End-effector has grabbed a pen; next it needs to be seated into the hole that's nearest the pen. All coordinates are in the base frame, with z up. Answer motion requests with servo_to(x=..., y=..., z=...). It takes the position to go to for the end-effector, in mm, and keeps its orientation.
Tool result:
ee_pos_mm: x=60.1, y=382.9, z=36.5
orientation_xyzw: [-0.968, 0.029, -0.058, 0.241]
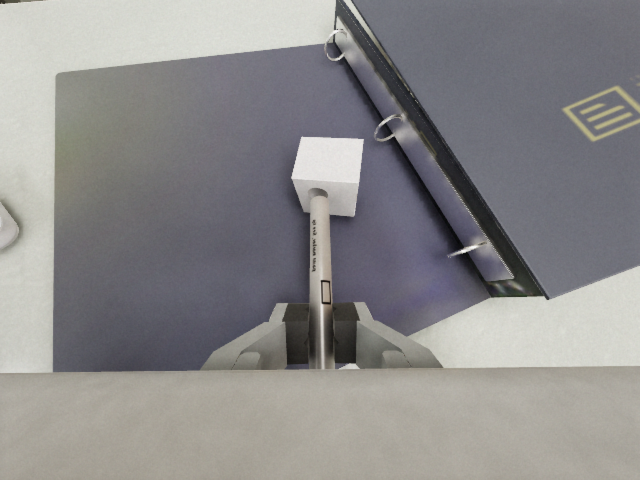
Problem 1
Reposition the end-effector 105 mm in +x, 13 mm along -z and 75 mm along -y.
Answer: servo_to(x=165.1, y=307.9, z=23.5)
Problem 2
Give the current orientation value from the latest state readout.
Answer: [-0.968, 0.029, -0.058, 0.241]
